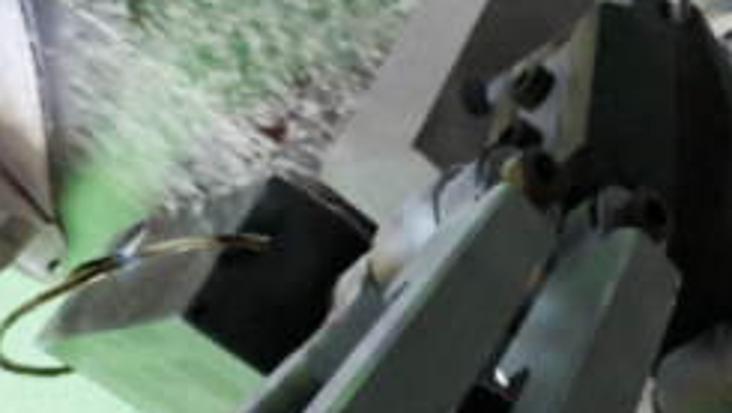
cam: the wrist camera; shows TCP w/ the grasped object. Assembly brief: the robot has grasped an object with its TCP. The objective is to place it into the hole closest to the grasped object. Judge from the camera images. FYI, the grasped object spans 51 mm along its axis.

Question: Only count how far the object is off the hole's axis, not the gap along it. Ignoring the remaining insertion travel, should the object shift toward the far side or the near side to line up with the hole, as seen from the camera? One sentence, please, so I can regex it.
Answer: It should shift toward the near side.
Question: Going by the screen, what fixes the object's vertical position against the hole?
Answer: Bring it higher
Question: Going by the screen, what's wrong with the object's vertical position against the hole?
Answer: It's low
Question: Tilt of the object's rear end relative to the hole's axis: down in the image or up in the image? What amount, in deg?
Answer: Hard to tell from this view: somewhere between 22° up and 7° down. I'd look again from closer, or from another side.
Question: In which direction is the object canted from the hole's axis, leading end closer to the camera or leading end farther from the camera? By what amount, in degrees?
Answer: Unclear from this view: probably between 18° closer and 11° farther. A closer look or another angle would help.
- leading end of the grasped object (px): (499, 97)
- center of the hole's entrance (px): (477, 97)
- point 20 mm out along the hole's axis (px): (547, 73)
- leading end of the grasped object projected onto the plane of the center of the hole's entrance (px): (488, 101)
